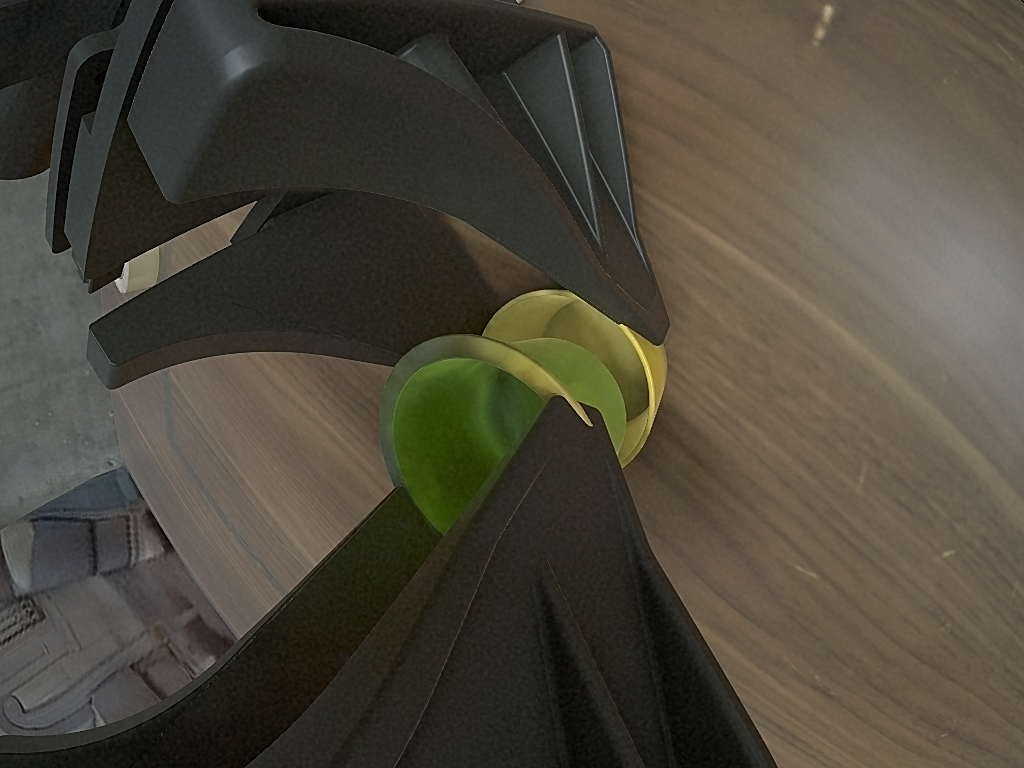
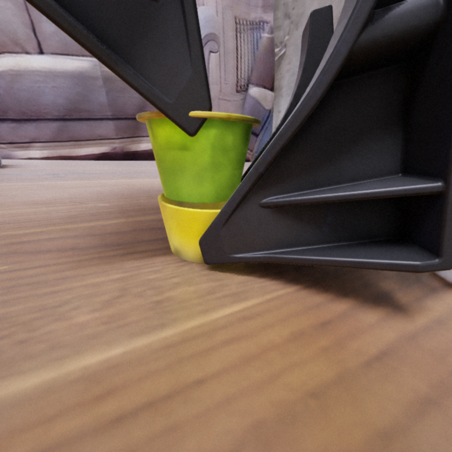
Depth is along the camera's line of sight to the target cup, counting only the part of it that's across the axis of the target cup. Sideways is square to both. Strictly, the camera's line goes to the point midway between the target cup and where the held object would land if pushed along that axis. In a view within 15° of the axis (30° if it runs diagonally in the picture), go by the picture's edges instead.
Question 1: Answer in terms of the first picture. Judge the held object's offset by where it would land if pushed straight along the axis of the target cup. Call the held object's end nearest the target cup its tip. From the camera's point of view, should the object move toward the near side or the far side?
Toward the near side.
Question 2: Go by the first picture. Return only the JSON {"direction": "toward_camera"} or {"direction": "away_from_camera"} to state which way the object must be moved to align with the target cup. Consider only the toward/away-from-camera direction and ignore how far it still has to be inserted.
{"direction": "toward_camera"}
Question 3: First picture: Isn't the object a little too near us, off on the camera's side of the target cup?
No
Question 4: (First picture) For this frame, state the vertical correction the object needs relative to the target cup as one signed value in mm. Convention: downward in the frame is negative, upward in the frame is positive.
+4.0 mm
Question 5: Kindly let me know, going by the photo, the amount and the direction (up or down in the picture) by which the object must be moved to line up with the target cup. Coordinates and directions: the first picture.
Up, 4.0 mm
